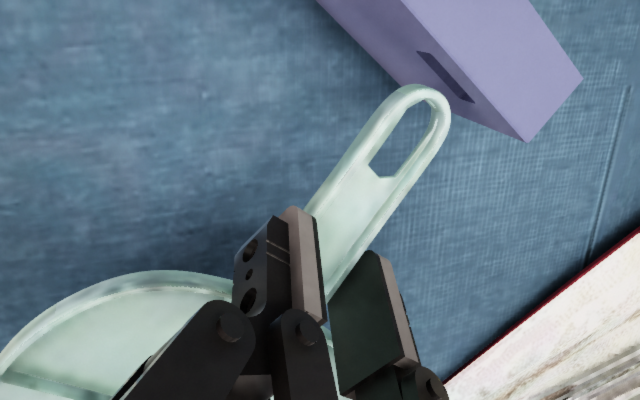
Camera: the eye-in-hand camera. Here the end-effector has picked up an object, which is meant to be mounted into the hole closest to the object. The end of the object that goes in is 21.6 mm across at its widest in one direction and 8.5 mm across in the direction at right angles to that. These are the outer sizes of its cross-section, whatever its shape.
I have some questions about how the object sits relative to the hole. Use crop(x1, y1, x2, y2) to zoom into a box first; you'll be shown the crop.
crop(240, 40, 530, 330)
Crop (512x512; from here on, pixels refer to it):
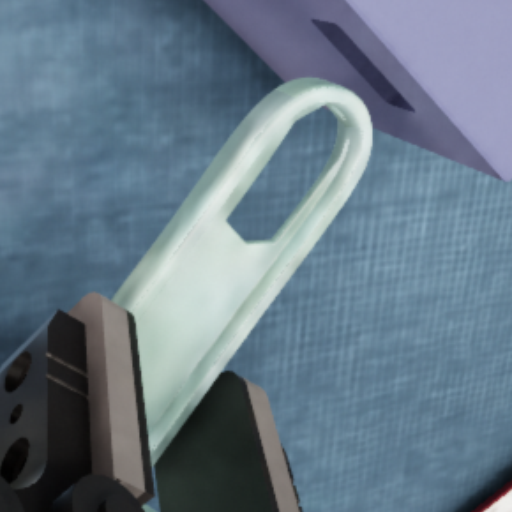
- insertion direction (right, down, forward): [0.63, -0.77, -0.09]
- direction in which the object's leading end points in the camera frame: [0.57, -0.81, -0.15]
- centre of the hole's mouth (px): (363, 66)
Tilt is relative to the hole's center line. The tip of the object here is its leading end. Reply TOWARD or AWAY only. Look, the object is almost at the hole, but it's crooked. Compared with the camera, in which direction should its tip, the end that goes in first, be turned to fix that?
AWAY
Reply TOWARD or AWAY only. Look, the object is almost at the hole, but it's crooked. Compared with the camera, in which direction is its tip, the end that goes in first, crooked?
TOWARD
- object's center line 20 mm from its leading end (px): (271, 193)
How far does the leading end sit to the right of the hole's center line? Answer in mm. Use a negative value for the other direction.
0
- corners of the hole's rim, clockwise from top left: (307, 17), (337, 24), (419, 114), (387, 103)
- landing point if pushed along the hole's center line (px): (364, 67)
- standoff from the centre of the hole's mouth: 5 mm
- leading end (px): (346, 90)
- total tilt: 5°
